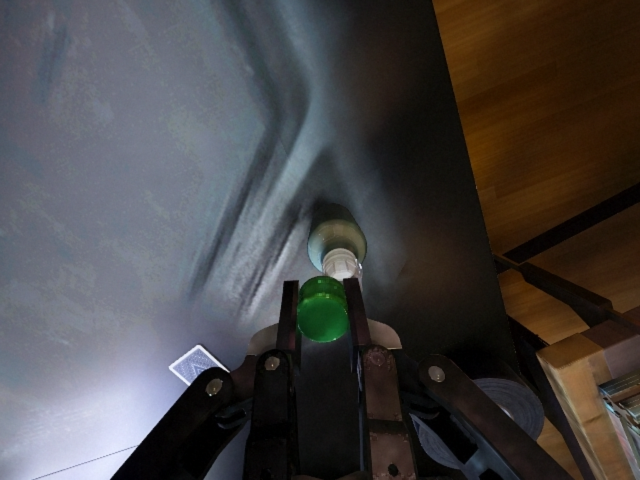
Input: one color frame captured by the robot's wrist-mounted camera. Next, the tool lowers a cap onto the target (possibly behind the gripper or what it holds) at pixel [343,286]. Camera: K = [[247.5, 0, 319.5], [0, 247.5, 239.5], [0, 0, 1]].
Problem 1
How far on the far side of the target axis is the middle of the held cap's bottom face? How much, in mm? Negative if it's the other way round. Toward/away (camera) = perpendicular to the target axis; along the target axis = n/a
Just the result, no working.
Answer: 1.6
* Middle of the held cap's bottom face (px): [322, 297]
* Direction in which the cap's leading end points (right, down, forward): [0.01, -0.27, 0.96]
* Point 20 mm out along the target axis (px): [347, 306]
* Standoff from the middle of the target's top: 6.9 mm
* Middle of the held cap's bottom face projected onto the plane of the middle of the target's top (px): [322, 291]
